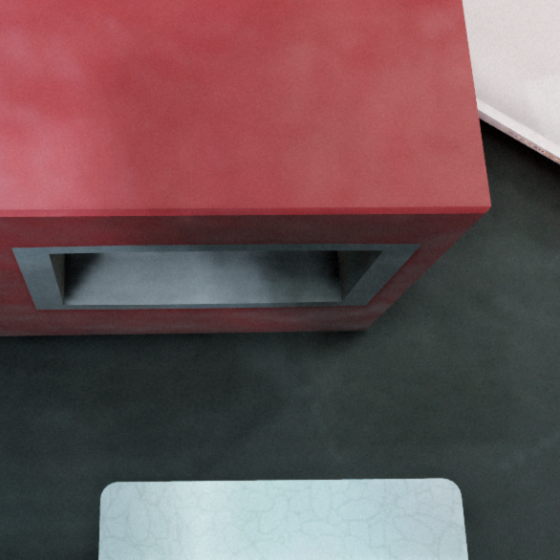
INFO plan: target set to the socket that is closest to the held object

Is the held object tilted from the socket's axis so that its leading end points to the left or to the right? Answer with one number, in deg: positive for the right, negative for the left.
1
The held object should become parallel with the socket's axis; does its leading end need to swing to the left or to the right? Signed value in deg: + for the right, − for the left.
-1
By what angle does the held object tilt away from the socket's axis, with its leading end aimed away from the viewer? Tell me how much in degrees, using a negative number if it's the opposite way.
2
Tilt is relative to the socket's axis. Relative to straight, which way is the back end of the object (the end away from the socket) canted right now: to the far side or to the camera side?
Camera side
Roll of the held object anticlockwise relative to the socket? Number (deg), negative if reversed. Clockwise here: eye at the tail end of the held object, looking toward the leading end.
6
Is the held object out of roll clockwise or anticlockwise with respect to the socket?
anticlockwise
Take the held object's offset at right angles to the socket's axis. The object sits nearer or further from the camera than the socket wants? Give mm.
Nearer, 4 mm.
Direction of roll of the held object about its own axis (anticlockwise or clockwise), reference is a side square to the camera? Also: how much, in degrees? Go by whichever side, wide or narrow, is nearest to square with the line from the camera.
2 deg clockwise
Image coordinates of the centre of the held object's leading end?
(274, 490)
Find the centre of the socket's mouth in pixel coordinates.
(210, 280)
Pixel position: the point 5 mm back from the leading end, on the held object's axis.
(276, 534)
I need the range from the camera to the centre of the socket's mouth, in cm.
11.9 cm
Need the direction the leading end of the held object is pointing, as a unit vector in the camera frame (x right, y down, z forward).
[0.00, -0.94, 0.35]
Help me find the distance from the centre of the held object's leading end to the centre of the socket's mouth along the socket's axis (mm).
27
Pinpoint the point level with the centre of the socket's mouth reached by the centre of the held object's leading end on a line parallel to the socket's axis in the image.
(262, 269)
